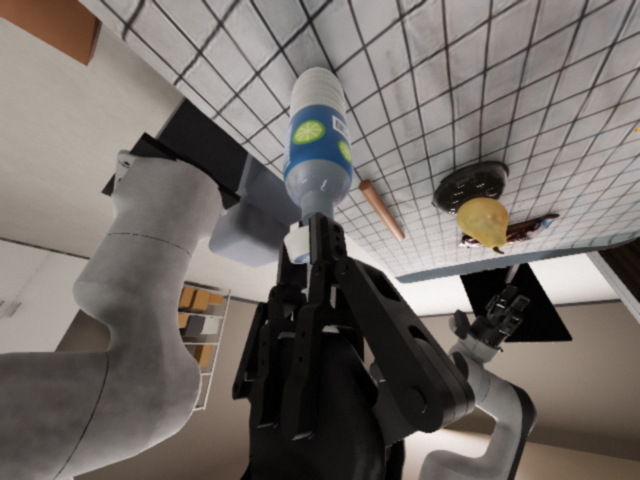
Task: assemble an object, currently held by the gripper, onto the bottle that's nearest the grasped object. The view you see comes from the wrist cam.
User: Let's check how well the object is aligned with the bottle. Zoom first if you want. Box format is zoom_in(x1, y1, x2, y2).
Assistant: zoom_in(240, 170, 350, 280)
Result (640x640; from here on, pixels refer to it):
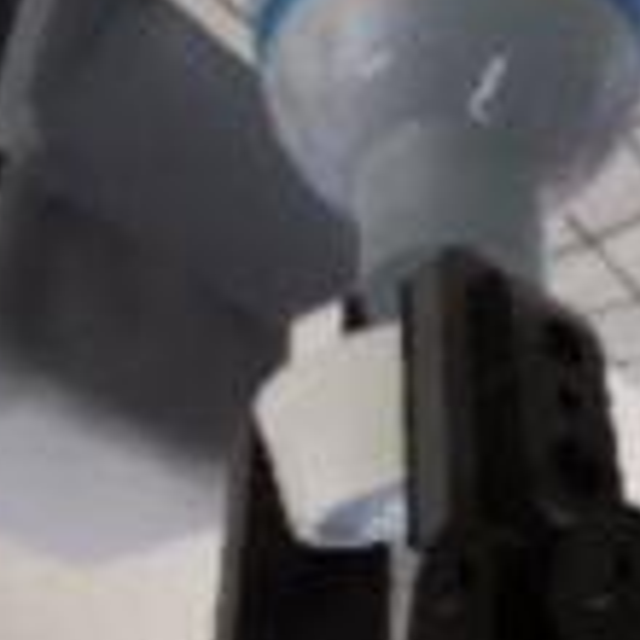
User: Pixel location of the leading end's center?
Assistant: [375, 379]
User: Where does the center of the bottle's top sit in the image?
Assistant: [454, 301]
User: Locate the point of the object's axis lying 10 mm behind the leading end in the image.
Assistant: [397, 451]
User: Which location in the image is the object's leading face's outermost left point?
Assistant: [255, 412]
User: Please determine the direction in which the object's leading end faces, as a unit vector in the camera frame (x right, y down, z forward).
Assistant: [-0.30, -0.89, 0.33]
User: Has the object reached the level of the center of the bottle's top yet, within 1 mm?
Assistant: No
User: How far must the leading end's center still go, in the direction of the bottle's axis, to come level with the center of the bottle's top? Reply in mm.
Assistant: 12 mm
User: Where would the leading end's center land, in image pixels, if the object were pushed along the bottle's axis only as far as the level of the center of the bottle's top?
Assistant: [379, 300]
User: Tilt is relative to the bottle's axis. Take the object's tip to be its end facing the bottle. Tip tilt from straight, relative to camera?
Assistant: 9° toward the camera.
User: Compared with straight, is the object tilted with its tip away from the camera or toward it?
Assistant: It's tilted with its tip toward the camera.
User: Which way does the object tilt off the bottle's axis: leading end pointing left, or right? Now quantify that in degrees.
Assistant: Left, 18°
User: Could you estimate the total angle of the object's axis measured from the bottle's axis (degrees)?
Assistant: 20°
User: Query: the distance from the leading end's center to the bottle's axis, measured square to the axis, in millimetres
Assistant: 10 mm
